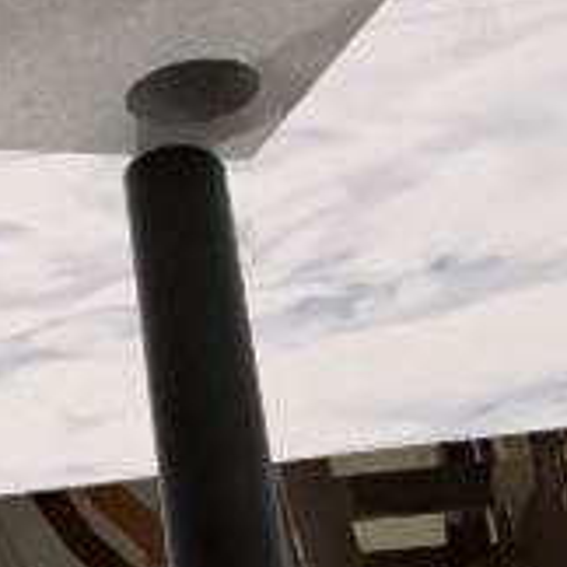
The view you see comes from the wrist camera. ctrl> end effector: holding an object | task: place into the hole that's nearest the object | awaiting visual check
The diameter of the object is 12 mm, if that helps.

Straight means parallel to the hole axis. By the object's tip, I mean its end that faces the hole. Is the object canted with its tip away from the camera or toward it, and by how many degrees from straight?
Tip away from the camera, 7°
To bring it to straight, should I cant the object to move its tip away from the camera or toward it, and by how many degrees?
Tip toward the camera, 7°
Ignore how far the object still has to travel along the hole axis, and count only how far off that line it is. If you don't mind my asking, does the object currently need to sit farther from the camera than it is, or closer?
closer
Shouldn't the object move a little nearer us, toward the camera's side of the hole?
Yes
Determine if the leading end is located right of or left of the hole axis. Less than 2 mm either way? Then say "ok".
Left
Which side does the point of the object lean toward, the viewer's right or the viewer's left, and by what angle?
The viewer's right, 2°
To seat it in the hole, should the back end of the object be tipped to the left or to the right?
right
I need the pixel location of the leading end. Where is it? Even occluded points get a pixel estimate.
(173, 170)
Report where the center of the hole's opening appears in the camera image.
(192, 92)
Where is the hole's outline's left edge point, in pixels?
(124, 104)
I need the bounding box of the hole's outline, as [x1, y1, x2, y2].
[124, 58, 261, 125]
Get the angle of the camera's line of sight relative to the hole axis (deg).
62
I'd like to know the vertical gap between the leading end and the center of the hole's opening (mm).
4.2
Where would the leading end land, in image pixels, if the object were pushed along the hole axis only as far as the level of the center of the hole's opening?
(167, 138)
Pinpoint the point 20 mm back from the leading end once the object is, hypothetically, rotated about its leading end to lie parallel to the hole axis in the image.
(203, 331)
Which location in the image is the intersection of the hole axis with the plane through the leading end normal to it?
(199, 125)
